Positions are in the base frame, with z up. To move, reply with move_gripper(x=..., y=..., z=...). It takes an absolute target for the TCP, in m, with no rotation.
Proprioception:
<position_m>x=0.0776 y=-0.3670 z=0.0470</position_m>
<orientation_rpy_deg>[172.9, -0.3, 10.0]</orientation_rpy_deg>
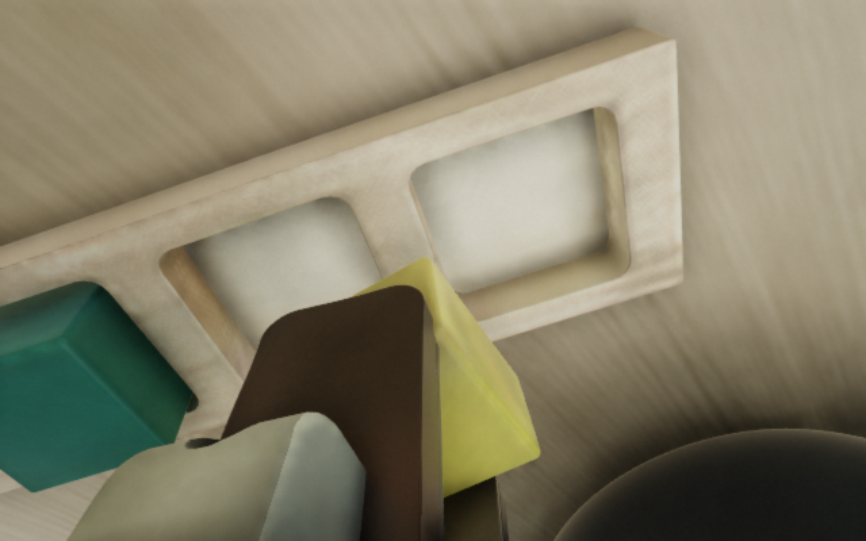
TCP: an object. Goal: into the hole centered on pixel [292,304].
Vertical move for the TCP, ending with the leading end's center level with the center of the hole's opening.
move_gripper(x=0.0776, y=-0.3670, z=0.0234)
